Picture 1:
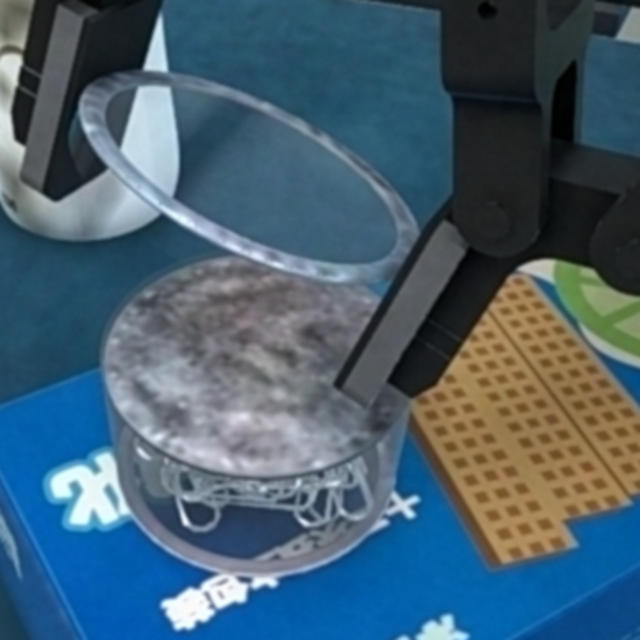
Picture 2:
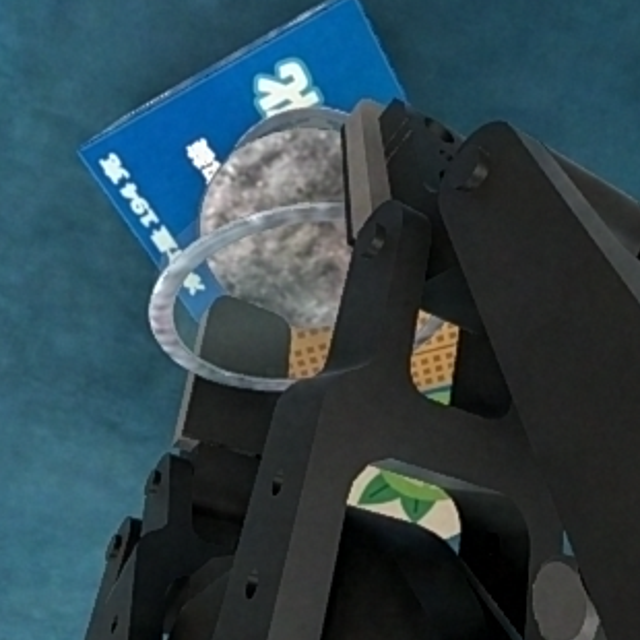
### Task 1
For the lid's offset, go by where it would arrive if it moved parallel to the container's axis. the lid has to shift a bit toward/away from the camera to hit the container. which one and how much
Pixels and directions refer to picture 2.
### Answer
away, 3.9 mm

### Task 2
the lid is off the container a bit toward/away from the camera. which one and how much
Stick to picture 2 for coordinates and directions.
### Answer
toward, 3.9 mm

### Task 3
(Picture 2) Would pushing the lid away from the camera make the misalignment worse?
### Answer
No

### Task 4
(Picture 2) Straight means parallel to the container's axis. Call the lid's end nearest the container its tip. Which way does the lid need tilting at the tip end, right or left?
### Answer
Right

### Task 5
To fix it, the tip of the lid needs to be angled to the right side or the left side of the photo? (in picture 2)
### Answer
It needs to be angled to the right side.

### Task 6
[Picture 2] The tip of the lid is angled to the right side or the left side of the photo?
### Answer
It is angled to the left side.

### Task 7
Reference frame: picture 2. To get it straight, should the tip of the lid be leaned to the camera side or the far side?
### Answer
Lean it 23° to the far side.

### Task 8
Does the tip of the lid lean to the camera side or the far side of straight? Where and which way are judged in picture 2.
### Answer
It leans to the camera side, by 23°.

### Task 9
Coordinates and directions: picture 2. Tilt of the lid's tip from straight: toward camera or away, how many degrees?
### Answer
Toward, 23°
